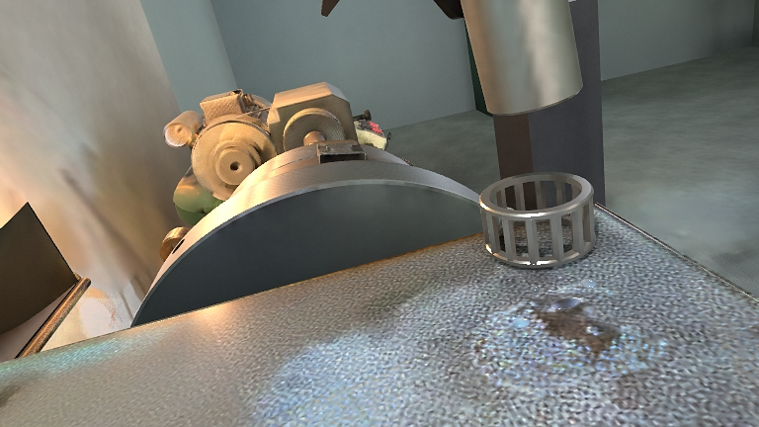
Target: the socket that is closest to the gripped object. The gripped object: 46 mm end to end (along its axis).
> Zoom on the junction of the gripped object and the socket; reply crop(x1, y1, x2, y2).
crop(360, 0, 700, 340)
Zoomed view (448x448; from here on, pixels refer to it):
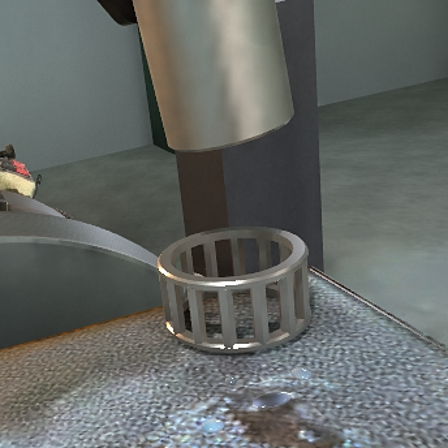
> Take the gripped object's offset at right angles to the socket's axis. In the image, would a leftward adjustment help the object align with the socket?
Yes
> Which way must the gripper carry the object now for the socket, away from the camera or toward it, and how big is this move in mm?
Toward the camera, 2 mm.
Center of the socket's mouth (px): (229, 252)
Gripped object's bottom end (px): (229, 131)
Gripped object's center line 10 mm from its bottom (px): (216, 69)
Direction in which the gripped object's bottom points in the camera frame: [0.31, 0.88, 0.36]
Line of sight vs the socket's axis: 67°
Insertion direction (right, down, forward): [0.21, 0.90, 0.38]
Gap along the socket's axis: 20 mm
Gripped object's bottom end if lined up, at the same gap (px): (218, 135)
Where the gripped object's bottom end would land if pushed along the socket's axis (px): (240, 247)
